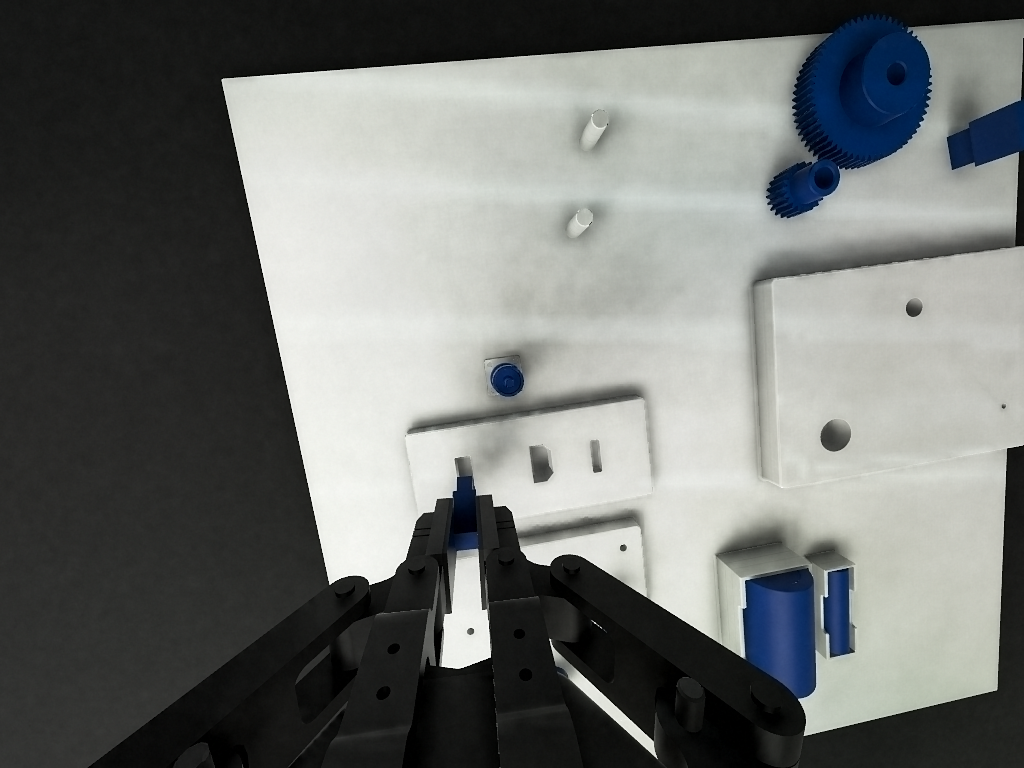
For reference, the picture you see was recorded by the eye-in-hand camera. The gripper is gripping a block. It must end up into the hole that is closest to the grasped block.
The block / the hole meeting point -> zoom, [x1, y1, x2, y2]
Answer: [420, 450, 550, 580]
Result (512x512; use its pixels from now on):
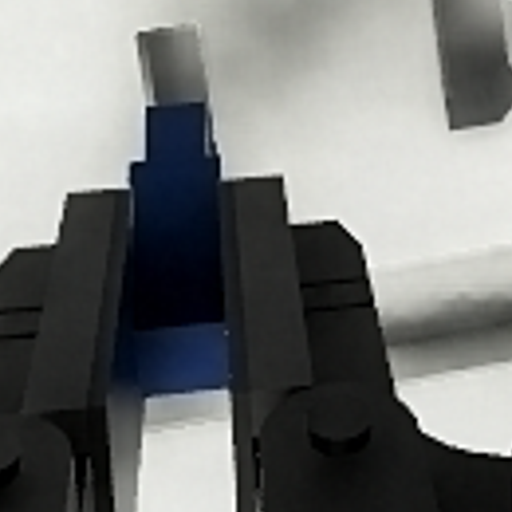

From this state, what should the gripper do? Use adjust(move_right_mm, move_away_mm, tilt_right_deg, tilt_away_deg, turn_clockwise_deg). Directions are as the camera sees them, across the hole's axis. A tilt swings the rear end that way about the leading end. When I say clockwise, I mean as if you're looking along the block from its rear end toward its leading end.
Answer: adjust(-0.8, -1.8, -3, -21, -5)
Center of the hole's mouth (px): [178, 104]
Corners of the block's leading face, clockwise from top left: [145, 106], [205, 101], [215, 220], [158, 226]
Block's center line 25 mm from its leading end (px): [182, 351]
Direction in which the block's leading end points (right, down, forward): [-0.11, -0.47, 0.87]
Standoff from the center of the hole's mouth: 14 mm
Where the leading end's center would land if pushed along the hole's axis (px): [183, 119]
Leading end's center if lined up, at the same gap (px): [175, 149]
